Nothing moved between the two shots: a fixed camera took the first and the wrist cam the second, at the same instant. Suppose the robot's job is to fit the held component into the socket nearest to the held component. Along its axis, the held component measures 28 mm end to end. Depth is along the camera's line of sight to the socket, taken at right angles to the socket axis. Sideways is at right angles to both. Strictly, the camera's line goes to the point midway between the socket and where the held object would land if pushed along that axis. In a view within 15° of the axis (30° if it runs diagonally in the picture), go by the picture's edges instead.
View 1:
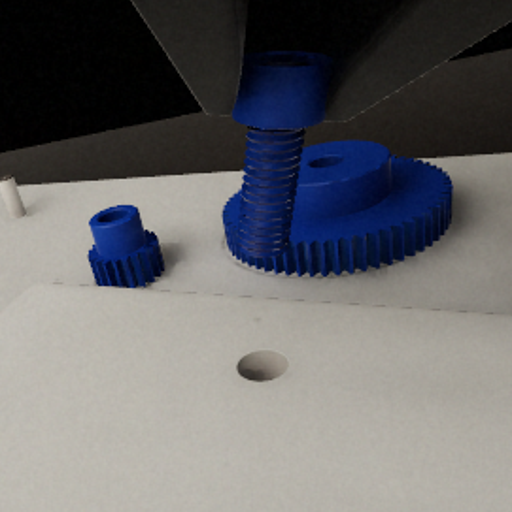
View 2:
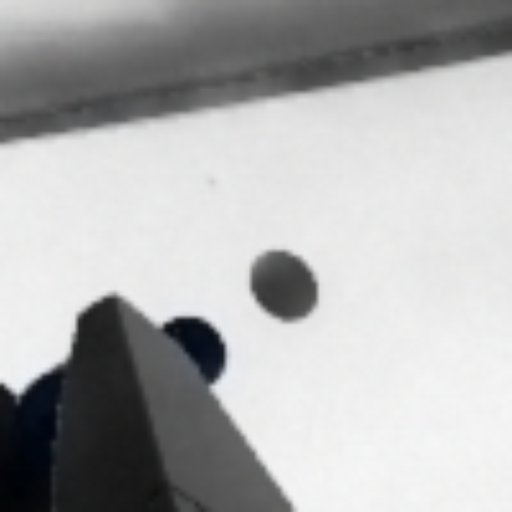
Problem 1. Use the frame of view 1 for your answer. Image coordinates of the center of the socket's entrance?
x=262, y=364

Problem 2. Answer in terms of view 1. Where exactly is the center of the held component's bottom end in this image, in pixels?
x=261, y=246

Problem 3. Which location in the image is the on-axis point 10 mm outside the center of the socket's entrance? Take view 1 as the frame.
x=254, y=320

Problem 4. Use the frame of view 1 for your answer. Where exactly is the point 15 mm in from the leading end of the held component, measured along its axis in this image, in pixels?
x=272, y=154

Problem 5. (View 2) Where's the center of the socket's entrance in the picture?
x=282, y=285

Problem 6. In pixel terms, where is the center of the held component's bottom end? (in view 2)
x=191, y=351

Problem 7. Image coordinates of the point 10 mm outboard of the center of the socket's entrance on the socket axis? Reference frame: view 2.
x=240, y=317

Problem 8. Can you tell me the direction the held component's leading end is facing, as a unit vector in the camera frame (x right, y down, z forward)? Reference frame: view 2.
[0.34, -0.01, 0.94]

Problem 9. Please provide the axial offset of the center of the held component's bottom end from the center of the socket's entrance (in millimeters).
24 mm

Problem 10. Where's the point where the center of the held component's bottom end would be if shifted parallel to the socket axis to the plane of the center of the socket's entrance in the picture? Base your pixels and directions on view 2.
x=298, y=271

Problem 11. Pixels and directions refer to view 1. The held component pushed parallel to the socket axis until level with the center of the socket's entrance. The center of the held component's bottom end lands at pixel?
x=279, y=361

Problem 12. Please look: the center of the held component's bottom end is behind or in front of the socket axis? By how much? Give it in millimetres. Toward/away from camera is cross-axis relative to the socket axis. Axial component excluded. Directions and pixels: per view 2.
In front, 3 mm

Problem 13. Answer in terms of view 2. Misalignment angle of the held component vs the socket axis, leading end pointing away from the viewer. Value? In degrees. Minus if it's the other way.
14

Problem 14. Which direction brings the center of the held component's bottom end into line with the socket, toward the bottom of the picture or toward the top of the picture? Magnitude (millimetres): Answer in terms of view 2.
0 mm
